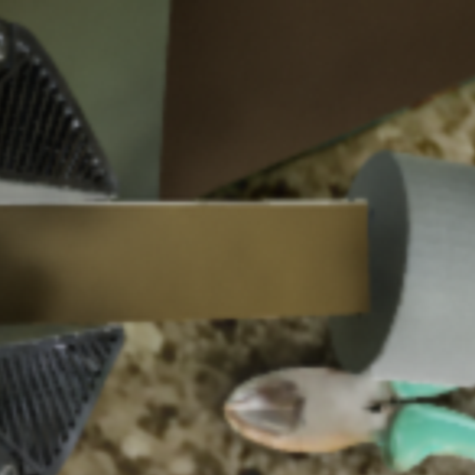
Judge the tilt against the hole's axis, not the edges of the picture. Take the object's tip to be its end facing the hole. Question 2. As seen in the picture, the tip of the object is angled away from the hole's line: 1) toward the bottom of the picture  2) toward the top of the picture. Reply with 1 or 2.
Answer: 2
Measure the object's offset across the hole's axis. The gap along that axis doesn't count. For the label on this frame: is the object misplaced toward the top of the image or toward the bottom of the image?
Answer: Top
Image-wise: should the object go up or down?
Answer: Down
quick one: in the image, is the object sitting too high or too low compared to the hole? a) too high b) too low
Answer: a
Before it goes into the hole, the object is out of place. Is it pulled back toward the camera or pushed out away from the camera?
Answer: Pulled back
